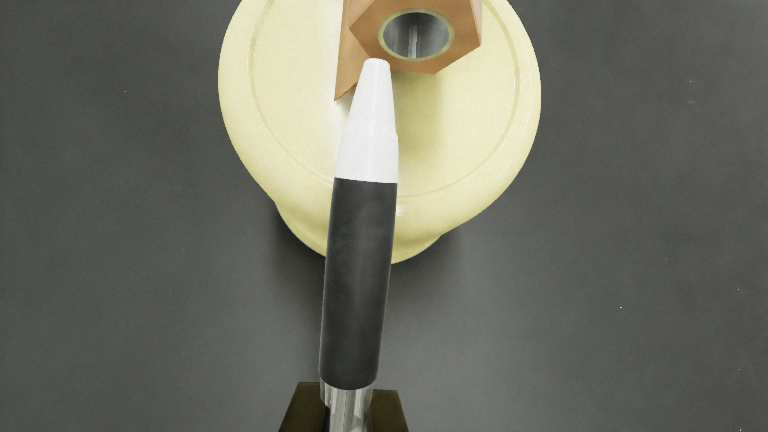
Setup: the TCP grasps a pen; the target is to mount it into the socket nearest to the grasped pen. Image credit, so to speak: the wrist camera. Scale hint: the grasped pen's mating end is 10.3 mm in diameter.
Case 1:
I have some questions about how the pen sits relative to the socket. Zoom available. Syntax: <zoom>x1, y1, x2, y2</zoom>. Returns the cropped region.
<zoom>190, 0, 530, 340</zoom>
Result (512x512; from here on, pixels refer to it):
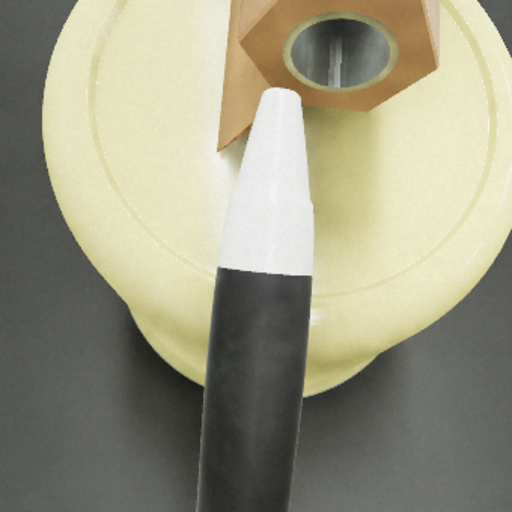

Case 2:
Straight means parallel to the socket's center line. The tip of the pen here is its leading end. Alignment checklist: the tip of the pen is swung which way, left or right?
right

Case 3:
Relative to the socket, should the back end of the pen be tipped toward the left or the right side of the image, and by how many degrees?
Toward the right side, 2 degrees

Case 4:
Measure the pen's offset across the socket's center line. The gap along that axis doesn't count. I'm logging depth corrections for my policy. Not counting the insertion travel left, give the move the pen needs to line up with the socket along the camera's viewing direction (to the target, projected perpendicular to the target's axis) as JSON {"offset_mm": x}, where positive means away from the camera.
{"offset_mm": 2.7}

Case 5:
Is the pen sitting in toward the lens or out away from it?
in

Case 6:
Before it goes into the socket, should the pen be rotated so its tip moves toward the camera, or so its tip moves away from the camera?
It should be rotated so its tip moves away from the camera.

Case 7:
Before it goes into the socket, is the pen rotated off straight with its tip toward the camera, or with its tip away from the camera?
It's rotated with its tip toward the camera.
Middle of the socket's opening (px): (339, 56)
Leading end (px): (281, 93)
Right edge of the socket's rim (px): (389, 59)
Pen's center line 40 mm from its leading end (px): (248, 454)
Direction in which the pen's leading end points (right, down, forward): [0.10, -0.99, -0.14]
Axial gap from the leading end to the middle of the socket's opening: 6.9 mm
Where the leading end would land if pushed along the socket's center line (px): (286, 35)
